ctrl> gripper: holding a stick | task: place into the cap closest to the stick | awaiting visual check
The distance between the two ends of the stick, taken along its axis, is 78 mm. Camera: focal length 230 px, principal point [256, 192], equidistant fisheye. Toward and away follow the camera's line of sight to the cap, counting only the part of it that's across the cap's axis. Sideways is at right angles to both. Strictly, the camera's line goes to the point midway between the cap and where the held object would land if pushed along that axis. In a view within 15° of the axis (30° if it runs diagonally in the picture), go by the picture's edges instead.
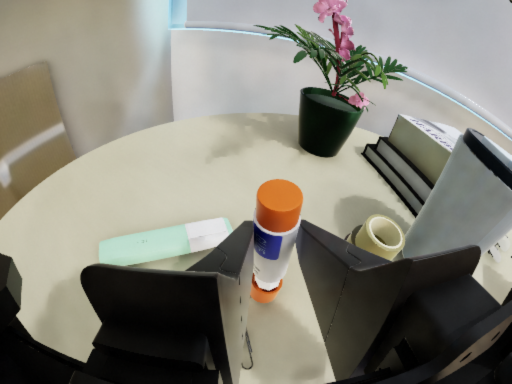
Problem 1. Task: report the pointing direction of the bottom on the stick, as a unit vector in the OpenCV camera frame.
[-0.02, 0.71, 0.70]

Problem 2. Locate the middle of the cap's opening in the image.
[267, 279]

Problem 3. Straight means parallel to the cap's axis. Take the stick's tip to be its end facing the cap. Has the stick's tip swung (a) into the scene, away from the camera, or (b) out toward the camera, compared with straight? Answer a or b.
a

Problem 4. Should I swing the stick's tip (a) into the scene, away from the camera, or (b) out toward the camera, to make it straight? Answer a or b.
b

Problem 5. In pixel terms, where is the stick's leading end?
[267, 278]

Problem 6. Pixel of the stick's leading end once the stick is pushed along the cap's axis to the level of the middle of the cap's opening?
[266, 282]

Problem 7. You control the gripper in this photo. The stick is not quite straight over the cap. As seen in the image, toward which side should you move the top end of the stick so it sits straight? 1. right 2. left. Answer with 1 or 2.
1

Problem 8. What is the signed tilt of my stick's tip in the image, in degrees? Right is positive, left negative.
5°

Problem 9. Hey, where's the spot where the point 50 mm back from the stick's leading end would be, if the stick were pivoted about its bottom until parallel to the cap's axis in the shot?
[285, 232]

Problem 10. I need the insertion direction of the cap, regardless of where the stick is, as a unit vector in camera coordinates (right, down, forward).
[-0.13, 0.73, 0.67]

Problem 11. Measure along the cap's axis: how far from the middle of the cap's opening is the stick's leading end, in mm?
6 mm
